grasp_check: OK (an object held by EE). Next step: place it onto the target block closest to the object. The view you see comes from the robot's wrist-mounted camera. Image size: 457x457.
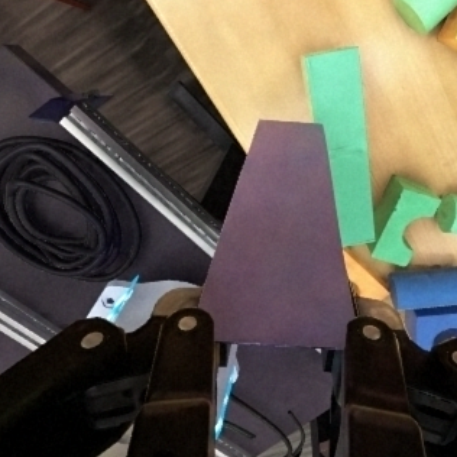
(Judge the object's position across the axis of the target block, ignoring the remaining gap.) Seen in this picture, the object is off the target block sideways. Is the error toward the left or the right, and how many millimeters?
Toward the left, 42 mm

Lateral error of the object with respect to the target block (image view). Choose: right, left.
Left

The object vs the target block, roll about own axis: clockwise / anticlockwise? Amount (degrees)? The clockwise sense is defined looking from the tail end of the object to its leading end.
Clockwise, 14°

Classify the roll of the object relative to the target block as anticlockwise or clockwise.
Clockwise

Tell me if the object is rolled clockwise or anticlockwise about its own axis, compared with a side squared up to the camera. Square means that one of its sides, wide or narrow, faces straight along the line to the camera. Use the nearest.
Clockwise

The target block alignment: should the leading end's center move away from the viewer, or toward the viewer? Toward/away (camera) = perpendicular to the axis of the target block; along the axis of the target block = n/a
Away

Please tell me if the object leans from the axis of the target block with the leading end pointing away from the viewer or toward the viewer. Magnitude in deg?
Toward, 8°

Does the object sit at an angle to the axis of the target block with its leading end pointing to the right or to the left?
Right

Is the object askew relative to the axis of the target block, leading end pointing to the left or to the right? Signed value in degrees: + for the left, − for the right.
-3

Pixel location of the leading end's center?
[285, 178]

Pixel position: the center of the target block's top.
[343, 159]

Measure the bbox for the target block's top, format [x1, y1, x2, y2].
[303, 45, 376, 249]

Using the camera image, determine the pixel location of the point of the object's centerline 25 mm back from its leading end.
[285, 198]

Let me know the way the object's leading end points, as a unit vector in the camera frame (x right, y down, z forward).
[0.00, -0.51, 0.86]

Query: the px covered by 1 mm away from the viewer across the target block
1.3

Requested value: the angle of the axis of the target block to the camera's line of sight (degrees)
19°

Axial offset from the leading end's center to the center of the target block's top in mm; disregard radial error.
Hard to tell from this far: probably 28 to 56 mm. A closer look would help.

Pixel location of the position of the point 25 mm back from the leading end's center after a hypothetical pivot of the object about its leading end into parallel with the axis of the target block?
[286, 192]

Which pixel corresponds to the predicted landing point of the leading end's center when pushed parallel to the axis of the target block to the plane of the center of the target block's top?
[285, 158]
